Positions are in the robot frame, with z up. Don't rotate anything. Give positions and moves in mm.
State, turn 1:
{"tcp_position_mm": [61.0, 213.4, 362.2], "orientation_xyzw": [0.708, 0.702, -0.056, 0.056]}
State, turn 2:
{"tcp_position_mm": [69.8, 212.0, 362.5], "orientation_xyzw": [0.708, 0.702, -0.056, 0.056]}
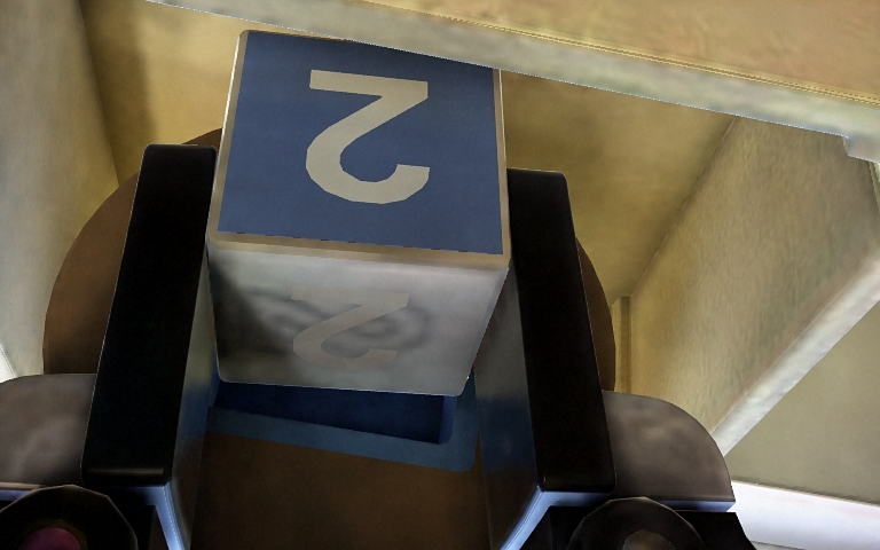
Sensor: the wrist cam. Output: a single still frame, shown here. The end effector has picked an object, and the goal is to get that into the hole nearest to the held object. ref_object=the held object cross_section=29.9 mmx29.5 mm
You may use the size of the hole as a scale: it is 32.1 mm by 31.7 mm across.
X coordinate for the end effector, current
69.8 mm
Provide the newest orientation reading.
[0.708, 0.702, -0.056, 0.056]
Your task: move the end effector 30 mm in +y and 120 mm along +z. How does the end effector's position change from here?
[0.0, 30.0, 120.0]
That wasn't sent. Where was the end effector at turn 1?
[61.0, 213.4, 362.2]
